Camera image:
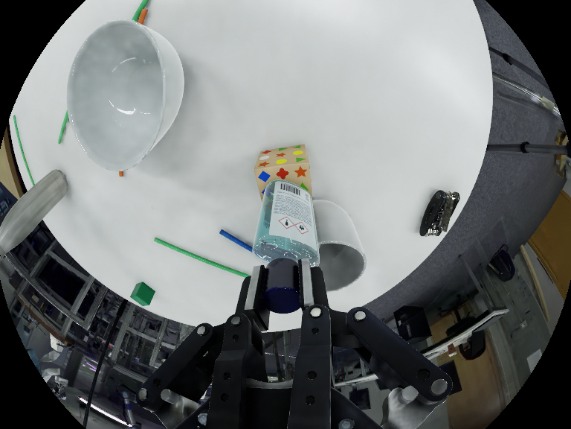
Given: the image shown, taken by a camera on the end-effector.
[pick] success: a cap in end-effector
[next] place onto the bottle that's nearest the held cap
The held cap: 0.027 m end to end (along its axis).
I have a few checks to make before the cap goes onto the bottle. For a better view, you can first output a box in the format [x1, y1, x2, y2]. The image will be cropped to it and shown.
[240, 240, 340, 340]
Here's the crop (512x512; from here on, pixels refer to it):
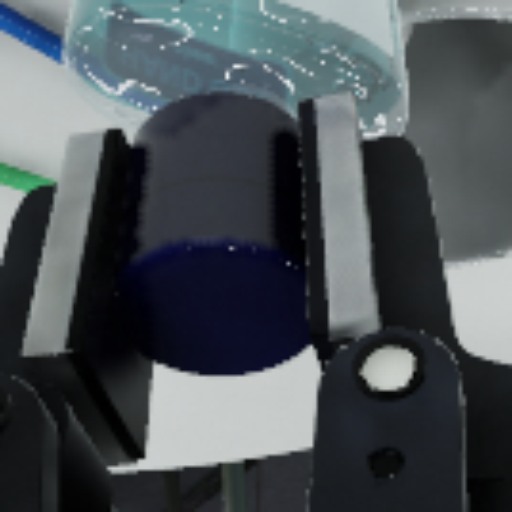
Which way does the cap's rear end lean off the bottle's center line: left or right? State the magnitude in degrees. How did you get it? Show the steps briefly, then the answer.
Leading end at (221, 160)
20 mm back along its center line: (219, 275)
If it were straight, that would be at (216, 293)
The difference has a component of 2.5 px right
At about 8.65 px/mm, that's 2.5 / 8.65 = 0.3 mm
Its rear end leans asin(0.3 / 20) = 1° that way, so its leading end points left
So: Right, 1°
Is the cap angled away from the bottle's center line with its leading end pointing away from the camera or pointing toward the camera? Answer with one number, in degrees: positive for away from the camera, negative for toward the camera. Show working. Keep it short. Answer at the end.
Leading end at (221, 160)
20 mm back along its center line: (219, 275)
If it were straight, that would be at (216, 293)
The difference has a component of 15.7 px toward the camera
At about 4.15 px/mm, that's 15.7 / 4.15 = 3.8 mm
Its rear end leans asin(3.8 / 20) = 11° that way, so its leading end points away from the camera
So: +11
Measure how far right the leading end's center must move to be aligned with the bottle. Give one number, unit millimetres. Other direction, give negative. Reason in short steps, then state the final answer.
Leading end at (221, 160), bottle at (239, 121)
Gap along the axis ≈ 6.5 mm
Pushed straight on, it lands at (223, 122)
Its miss has a component of 15.7 px left
Scale that way ≈ 7.51 px/mm
Offset = 15.7 / 7.51 = 2.1 mm
So: +2.1
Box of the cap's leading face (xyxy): [129, 90, 314, 223]
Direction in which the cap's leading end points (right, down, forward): [0.01, -0.44, 0.90]
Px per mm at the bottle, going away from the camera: 4.6
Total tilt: 11°
